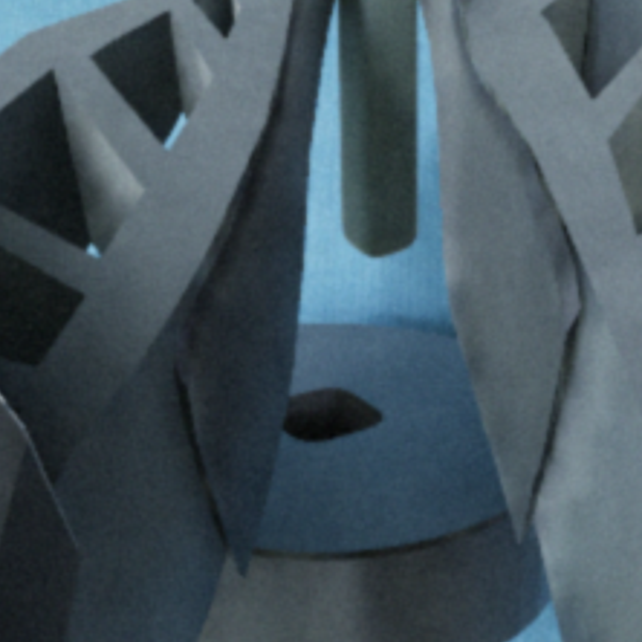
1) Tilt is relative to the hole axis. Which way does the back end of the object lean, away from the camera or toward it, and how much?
Toward the camera, 12 degrees.
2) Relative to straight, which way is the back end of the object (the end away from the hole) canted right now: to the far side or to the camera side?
Camera side
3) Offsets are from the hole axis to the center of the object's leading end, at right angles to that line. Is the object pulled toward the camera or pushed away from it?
pulled
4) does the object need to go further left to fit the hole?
yes
